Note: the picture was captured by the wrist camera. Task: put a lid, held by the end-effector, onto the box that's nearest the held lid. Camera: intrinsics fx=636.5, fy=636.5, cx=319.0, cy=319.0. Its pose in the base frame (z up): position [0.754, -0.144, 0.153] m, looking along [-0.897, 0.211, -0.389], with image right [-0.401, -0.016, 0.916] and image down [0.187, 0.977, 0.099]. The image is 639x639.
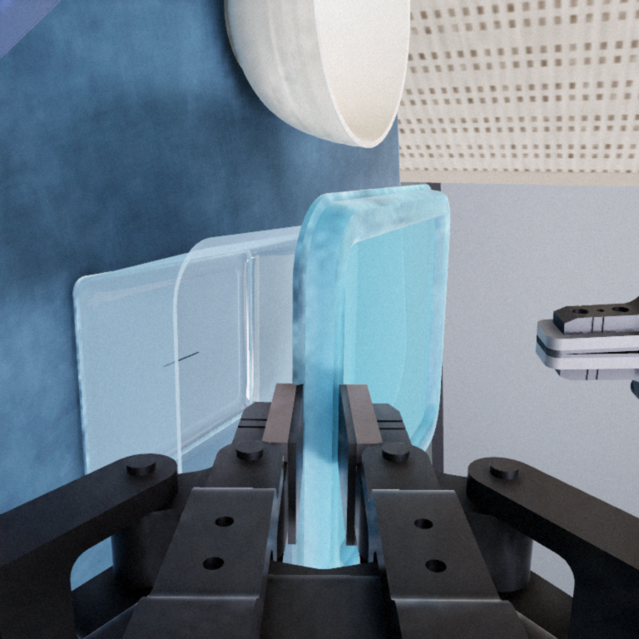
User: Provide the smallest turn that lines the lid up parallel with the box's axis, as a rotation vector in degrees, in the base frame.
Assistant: [0, 1, 0]
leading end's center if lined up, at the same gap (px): (379, 388)
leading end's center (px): (379, 355)
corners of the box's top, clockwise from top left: (167, 241), (358, 217), (352, 444), (180, 620)
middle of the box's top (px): (289, 374)
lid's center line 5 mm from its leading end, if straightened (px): (393, 357)
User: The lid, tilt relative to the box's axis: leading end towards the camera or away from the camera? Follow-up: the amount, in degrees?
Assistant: 1° towards
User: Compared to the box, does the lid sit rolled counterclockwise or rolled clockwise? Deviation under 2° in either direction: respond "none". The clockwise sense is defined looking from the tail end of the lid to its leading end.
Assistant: none
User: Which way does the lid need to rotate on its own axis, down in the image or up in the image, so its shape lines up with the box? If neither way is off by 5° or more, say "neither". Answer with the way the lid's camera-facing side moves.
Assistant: neither
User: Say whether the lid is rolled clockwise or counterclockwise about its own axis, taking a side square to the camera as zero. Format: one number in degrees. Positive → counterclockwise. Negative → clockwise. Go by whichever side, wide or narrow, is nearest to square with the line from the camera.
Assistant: 17
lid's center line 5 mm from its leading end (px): (393, 357)
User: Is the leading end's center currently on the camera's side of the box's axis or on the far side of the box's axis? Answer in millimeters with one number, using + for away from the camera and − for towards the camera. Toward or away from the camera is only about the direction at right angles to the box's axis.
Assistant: -4.8
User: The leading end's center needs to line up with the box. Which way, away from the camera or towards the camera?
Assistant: away
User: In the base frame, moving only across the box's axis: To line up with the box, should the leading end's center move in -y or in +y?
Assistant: +y
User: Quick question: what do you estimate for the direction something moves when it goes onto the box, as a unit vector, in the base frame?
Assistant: [0.00, 0.00, -1.00]
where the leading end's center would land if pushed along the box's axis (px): (287, 343)
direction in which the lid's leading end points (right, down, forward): [-0.93, -0.10, 0.37]
